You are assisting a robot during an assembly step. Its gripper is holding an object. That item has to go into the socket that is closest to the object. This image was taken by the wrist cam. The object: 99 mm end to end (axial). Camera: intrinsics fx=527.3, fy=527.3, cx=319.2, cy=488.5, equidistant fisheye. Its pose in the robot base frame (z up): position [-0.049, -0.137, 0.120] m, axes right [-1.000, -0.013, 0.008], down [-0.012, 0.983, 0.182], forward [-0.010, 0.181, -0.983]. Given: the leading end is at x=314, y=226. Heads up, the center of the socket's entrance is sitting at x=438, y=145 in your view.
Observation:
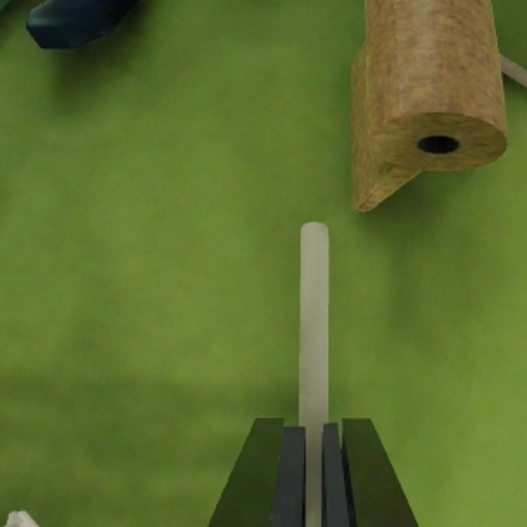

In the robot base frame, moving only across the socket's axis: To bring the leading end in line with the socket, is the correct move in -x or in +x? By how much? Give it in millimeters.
-x, 20.3 mm
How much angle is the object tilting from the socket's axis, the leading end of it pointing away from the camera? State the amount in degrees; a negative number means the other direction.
5.5
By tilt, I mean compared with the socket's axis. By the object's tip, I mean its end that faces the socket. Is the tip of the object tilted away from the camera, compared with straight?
Yes
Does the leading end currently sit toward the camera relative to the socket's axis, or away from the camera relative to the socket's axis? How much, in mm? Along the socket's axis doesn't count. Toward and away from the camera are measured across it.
toward, 3.9 mm
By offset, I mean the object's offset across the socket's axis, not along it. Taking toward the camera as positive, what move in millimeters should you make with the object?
-3.9 mm
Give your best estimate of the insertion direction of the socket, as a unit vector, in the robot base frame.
[0.00, -1.00, 0.00]
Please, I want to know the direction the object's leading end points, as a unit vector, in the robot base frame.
[0.01, -1.00, -0.10]
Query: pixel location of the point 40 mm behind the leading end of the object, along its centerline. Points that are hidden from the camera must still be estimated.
x=313, y=484
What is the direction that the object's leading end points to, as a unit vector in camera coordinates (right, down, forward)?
[0.00, -1.00, -0.09]
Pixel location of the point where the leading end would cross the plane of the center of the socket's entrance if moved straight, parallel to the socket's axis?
x=316, y=133
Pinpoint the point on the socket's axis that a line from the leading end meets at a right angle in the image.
x=441, y=235
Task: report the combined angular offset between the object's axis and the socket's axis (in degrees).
5.6°
